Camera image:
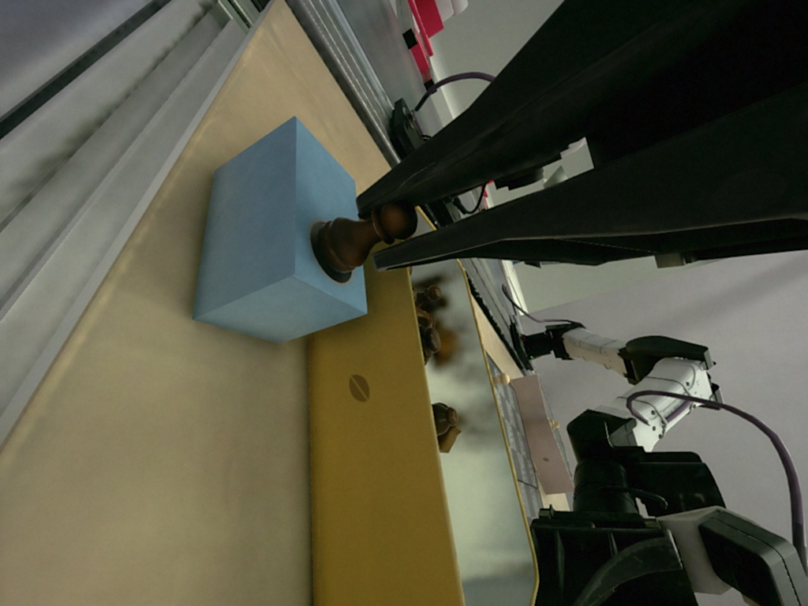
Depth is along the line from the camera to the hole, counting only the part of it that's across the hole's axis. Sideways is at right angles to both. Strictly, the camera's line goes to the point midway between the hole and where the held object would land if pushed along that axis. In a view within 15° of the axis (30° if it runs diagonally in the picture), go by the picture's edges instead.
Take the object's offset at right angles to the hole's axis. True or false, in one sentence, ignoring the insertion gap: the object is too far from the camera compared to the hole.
False, it is not too far from the camera.
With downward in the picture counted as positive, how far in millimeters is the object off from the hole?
-0.7 mm
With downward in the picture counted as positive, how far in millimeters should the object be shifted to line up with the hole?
+0.7 mm
